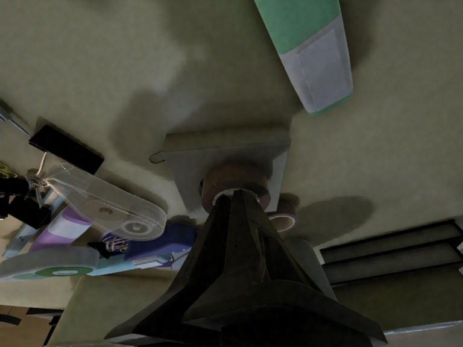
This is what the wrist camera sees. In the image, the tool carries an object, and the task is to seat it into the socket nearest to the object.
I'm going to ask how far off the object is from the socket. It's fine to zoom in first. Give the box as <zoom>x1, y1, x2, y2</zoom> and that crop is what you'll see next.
<zoom>160, 90, 320, 250</zoom>
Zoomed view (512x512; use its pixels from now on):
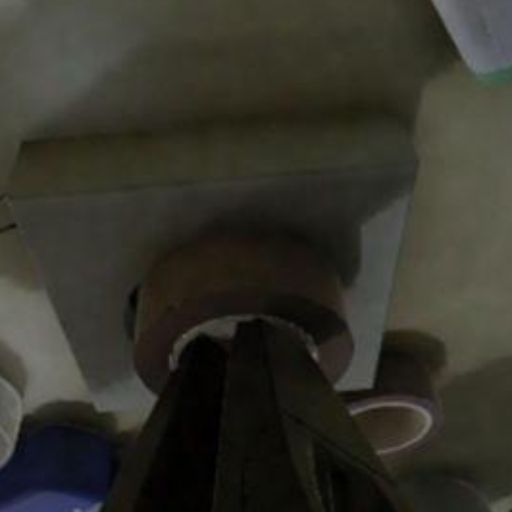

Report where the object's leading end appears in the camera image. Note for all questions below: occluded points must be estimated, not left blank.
(239, 302)

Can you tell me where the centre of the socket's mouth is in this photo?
(223, 320)

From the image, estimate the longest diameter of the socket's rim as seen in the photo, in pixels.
199

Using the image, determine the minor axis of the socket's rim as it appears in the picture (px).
125

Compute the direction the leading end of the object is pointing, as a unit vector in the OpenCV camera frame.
[-0.04, -0.72, 0.69]

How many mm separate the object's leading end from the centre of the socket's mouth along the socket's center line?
1 mm

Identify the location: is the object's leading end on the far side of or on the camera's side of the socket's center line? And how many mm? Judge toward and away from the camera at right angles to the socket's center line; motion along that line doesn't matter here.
7 mm to the camera's side

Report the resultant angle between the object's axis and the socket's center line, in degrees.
1
